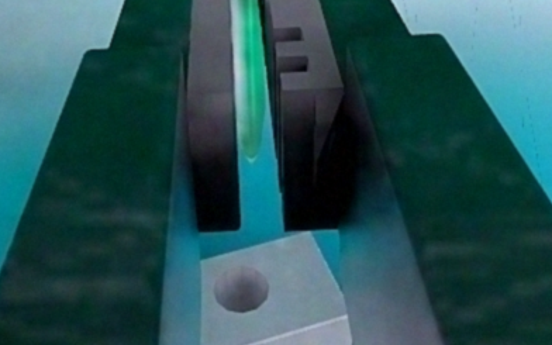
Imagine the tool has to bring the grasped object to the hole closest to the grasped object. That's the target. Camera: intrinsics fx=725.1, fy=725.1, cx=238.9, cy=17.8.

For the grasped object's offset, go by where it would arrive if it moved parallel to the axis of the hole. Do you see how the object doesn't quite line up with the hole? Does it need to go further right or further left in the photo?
It needs to go further left.

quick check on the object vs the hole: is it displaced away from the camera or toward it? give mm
toward the camera, 0.7 mm

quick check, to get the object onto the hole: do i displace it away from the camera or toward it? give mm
away from the camera, 0.7 mm

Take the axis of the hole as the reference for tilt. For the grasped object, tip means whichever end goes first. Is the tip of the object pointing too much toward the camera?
Yes

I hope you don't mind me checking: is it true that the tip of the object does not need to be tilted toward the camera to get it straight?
Yes
